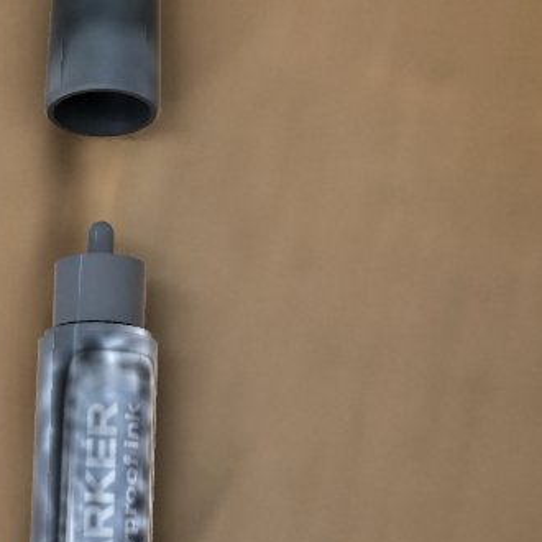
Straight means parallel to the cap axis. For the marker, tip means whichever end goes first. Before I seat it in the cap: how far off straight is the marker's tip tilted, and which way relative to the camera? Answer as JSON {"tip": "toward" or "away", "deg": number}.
{"tip": "toward", "deg": 2}
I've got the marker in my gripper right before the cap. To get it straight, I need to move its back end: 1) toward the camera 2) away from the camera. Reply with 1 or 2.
1
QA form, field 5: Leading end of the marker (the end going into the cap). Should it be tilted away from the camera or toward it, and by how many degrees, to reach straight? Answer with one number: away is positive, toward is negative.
2°
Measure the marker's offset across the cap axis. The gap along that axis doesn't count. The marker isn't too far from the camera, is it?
No, it isn't.
